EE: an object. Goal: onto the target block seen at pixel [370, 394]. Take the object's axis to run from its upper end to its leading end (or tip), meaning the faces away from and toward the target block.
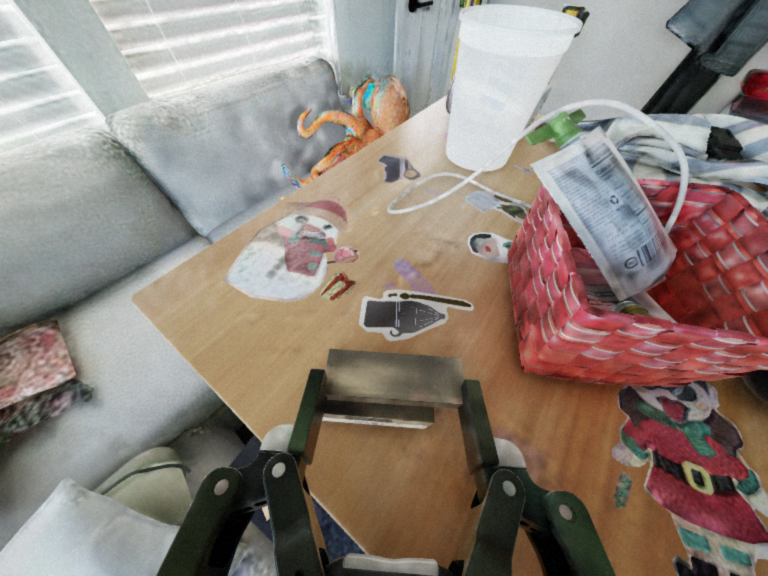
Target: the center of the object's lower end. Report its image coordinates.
(393, 381)
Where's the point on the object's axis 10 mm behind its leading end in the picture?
(393, 377)
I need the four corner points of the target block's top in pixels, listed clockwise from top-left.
(312, 368), (433, 378), (435, 423), (302, 412)
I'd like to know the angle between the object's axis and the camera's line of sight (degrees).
13.9
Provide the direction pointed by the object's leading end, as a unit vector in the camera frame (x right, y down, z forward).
[-0.02, 0.55, 0.83]
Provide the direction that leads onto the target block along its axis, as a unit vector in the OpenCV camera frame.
[-0.02, 0.57, 0.82]
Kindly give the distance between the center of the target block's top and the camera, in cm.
16.5 cm
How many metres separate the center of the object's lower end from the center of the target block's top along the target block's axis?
Unclear when looking along the axis: probably 0.0000 to 0.0120 m. A look from the side would settle it.
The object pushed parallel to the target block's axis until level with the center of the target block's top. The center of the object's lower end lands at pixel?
(392, 384)
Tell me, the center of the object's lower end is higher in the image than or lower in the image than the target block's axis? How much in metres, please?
0.0057 m higher
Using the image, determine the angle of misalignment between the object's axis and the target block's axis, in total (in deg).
1.0
